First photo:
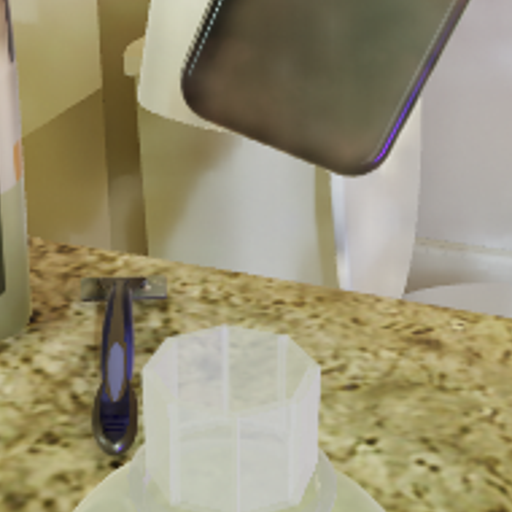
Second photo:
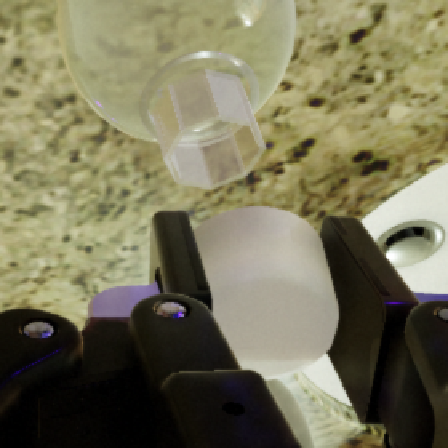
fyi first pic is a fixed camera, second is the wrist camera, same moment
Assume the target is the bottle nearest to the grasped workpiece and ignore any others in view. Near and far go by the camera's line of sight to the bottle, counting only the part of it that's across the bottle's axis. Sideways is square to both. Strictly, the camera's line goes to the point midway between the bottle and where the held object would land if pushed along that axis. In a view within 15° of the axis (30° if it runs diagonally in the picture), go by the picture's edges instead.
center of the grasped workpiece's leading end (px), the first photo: [257, 113]
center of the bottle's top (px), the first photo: [230, 368]
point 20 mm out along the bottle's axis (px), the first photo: [230, 226]
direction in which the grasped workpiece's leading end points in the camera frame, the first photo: [-0.10, 0.94, 0.33]
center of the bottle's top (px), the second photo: [214, 153]
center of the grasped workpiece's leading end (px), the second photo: [249, 262]
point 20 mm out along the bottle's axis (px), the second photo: [235, 220]
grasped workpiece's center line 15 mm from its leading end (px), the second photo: [259, 317]
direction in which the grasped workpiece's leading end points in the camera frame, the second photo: [0.06, -0.64, 0.77]
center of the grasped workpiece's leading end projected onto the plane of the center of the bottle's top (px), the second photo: [212, 143]
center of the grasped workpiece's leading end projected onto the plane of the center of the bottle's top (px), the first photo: [254, 364]
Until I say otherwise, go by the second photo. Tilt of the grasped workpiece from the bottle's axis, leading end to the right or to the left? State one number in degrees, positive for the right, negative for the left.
4.8
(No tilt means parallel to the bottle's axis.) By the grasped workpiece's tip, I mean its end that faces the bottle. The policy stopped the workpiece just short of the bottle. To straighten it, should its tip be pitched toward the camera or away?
Its tip should be pitched toward the camera.
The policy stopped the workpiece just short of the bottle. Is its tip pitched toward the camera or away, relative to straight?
Its tip is pitched away from the camera.
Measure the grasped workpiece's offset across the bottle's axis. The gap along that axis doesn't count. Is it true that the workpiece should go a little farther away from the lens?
Yes
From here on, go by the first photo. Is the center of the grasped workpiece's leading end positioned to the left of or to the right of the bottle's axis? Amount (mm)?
right, 3.1 mm
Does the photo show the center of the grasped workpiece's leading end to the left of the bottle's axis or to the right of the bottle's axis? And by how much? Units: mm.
right, 3.1 mm
